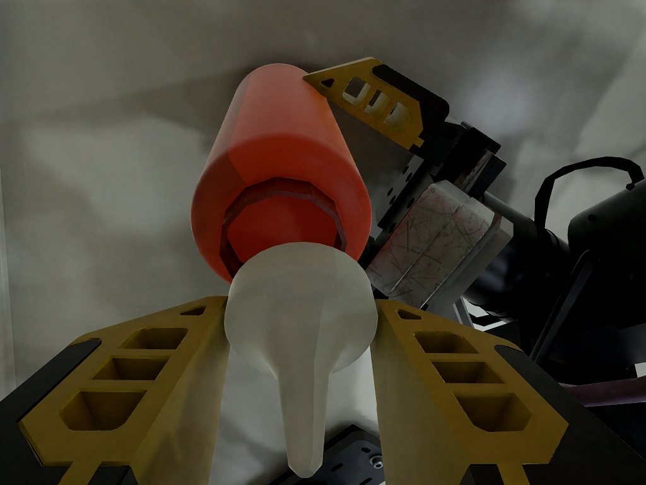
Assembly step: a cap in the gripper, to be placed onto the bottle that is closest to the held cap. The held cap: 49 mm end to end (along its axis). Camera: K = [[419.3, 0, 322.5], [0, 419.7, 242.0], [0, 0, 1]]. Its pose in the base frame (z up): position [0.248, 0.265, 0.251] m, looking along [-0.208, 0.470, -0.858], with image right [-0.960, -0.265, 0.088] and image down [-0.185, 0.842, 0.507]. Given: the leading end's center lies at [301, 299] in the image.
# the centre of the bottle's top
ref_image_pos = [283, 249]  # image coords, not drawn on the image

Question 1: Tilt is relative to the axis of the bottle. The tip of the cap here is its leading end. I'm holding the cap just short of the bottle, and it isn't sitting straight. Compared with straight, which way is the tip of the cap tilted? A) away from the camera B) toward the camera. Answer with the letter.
B
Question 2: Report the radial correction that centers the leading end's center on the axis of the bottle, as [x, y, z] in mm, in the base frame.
[8.1, -13.5, 0.0]
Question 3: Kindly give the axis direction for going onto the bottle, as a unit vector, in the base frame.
[0.00, 0.00, -1.00]
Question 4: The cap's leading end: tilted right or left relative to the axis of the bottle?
right
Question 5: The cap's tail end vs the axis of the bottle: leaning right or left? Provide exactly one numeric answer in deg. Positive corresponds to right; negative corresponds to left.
-2
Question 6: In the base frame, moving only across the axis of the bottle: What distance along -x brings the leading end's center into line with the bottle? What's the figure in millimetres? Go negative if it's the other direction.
-8.1
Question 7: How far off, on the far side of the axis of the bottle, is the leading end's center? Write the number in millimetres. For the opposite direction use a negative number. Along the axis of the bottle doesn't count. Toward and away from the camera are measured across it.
15.2
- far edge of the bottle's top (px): [286, 299]
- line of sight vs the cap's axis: 41°
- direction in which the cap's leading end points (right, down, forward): [-0.06, -0.55, 0.83]
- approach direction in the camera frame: [-0.09, -0.51, 0.86]
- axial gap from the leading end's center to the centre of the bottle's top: 2.8 mm
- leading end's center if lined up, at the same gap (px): [283, 254]
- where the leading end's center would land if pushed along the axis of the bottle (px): [300, 293]
